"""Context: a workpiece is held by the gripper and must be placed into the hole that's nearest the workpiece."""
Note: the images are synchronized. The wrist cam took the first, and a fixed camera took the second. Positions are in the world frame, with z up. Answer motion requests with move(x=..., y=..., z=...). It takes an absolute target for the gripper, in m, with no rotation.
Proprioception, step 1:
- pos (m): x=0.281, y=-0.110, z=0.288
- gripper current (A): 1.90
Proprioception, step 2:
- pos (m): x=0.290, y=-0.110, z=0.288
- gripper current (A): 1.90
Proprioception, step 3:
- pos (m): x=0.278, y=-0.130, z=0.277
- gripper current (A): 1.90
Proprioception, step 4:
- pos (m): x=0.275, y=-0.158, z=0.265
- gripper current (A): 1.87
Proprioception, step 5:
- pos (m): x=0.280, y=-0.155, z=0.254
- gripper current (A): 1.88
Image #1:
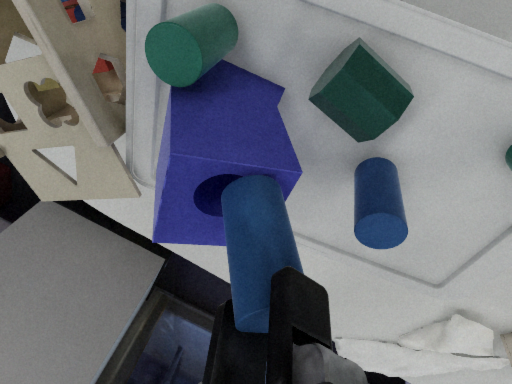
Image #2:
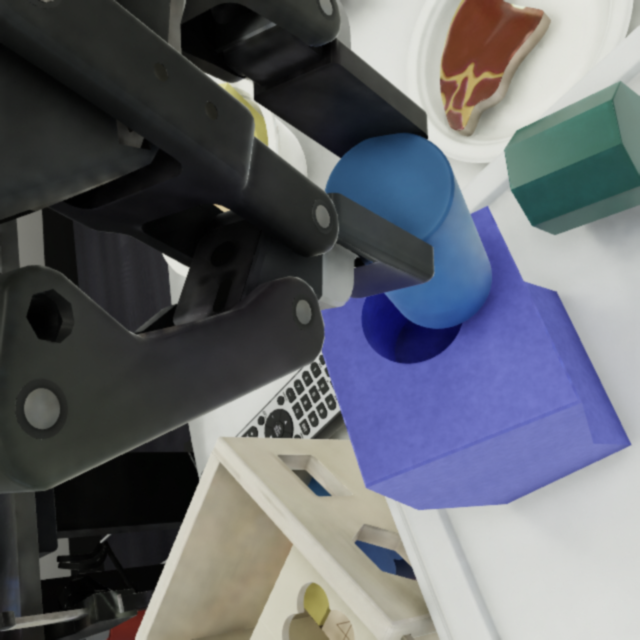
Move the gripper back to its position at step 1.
move(x=0.281, y=-0.110, z=0.288)
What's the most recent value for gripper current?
1.88 A
